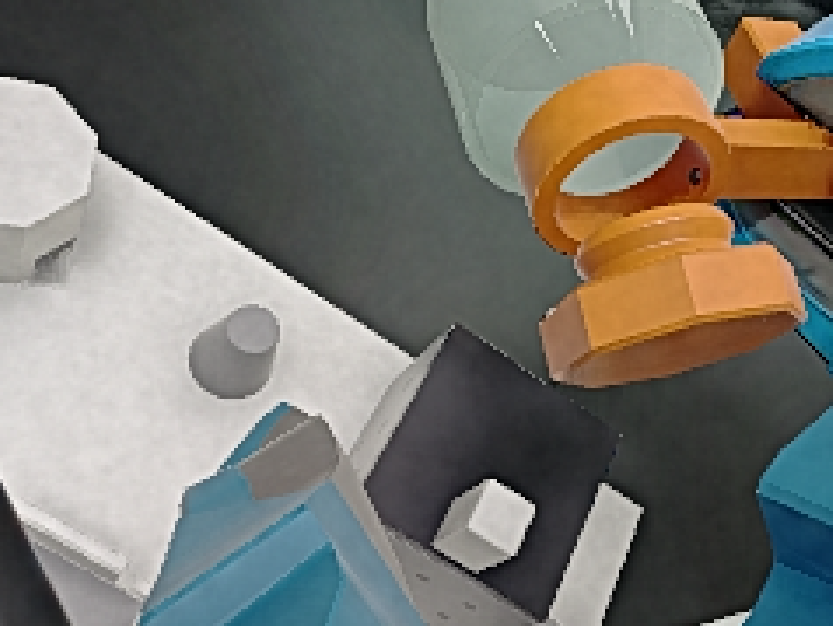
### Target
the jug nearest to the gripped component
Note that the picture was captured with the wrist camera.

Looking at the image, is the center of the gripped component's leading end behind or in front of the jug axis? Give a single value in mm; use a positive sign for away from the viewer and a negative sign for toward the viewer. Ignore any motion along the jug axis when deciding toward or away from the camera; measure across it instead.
0.1

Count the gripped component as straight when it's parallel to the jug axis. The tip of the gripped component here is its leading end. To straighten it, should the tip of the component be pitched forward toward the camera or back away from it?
The tip should be pitched back away from the camera.

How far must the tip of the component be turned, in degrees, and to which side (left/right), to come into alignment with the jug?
8 degrees, left

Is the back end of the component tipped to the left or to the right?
left

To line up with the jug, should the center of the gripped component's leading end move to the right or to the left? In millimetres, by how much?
Right, 0.3 mm

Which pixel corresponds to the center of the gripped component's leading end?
(650, 233)

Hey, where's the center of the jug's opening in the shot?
(634, 192)

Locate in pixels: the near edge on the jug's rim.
(612, 142)

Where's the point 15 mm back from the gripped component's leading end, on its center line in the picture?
(671, 309)

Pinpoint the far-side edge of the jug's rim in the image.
(653, 236)

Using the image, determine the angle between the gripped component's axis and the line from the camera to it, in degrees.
73°

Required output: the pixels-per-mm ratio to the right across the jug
5.3

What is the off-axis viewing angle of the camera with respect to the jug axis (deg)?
52°

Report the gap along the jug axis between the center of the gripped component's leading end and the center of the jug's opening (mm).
10.1 mm

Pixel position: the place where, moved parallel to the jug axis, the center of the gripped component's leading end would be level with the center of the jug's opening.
(633, 193)
